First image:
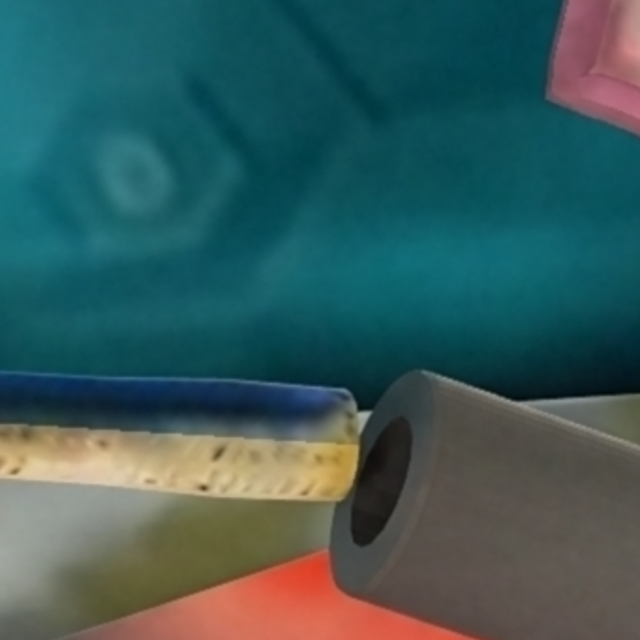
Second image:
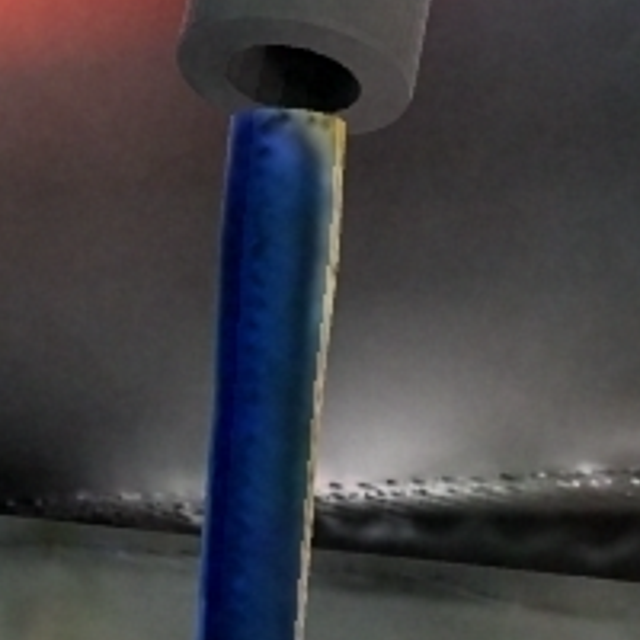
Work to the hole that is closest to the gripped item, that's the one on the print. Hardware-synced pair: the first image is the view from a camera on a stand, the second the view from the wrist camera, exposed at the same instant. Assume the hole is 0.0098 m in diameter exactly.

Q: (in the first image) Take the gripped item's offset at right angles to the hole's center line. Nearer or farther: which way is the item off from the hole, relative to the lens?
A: Nearer
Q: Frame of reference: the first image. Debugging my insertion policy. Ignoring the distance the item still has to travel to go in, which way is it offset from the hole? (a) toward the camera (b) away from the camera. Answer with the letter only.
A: a
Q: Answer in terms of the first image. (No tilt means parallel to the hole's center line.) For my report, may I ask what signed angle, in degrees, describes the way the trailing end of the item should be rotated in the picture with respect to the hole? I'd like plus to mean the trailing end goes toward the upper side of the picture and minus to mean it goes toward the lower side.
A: +15°
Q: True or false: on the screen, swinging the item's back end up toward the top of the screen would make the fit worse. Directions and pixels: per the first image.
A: False
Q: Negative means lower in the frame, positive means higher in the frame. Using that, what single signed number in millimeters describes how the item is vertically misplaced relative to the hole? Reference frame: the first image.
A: +1.5 mm
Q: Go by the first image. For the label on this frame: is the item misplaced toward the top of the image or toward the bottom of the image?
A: Top
